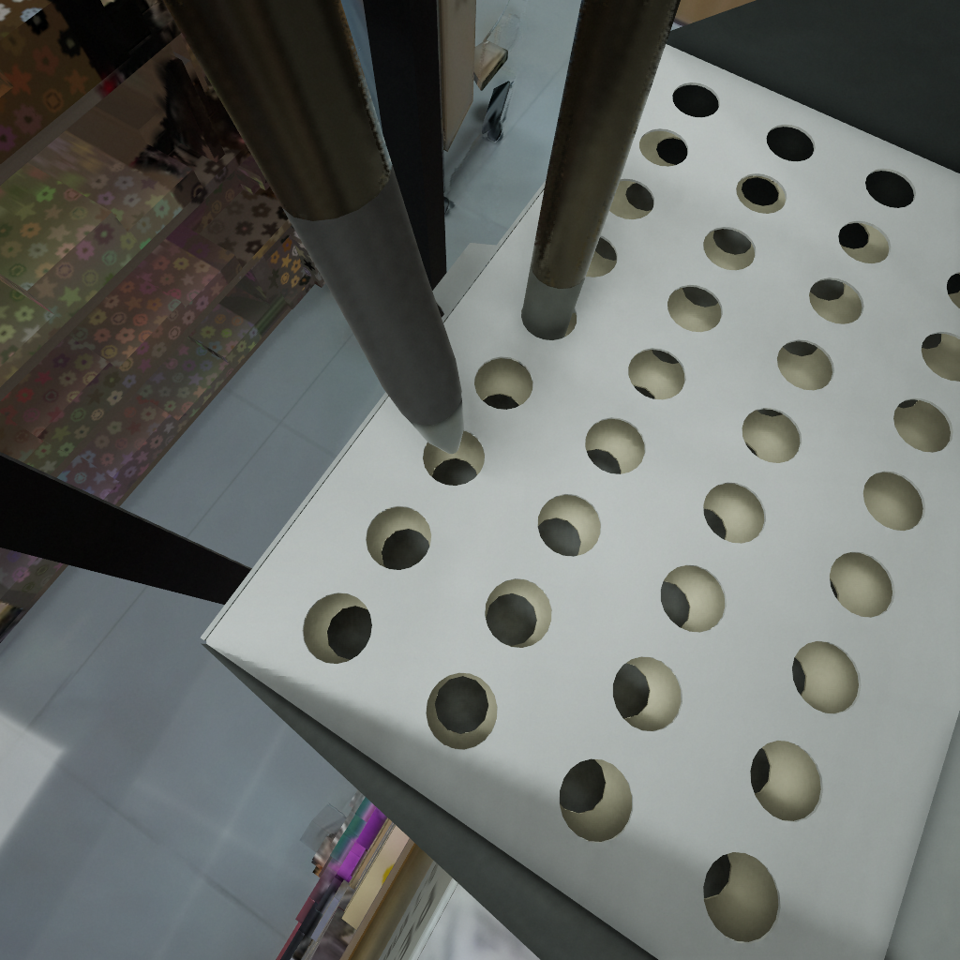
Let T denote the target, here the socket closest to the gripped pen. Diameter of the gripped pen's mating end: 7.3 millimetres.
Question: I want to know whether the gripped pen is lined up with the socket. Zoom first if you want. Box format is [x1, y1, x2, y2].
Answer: [300, 330, 580, 610]
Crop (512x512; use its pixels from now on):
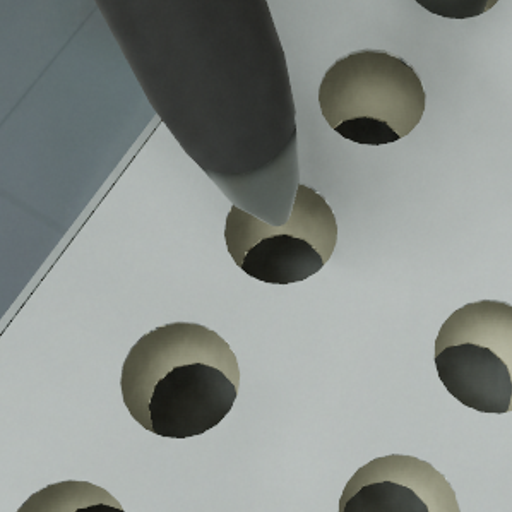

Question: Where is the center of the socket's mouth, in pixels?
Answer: (280, 230)

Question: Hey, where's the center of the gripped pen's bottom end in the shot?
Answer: (277, 215)

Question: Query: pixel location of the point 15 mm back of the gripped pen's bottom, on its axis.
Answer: (237, 123)

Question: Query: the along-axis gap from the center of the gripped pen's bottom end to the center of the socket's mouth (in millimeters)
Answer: 11.7

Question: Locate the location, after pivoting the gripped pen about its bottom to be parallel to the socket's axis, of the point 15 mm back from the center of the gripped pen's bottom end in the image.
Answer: (275, 145)

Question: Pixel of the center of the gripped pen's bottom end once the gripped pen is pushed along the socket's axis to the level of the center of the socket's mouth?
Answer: (279, 256)

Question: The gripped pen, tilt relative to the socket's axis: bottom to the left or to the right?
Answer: Right

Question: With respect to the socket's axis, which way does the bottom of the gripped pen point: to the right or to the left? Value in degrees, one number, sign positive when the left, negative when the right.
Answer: -11

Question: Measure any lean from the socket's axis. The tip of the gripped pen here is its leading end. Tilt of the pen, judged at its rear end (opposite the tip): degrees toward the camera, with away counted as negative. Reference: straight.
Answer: -9°

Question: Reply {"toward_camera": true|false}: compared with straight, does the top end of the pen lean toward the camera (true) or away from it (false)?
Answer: {"toward_camera": false}

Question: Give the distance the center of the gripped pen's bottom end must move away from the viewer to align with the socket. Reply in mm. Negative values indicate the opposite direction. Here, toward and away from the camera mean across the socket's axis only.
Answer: 2.9

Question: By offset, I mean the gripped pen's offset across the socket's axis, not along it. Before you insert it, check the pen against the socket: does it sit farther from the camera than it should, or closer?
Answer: Closer

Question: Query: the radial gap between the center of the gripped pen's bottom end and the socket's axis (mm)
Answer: 2.9
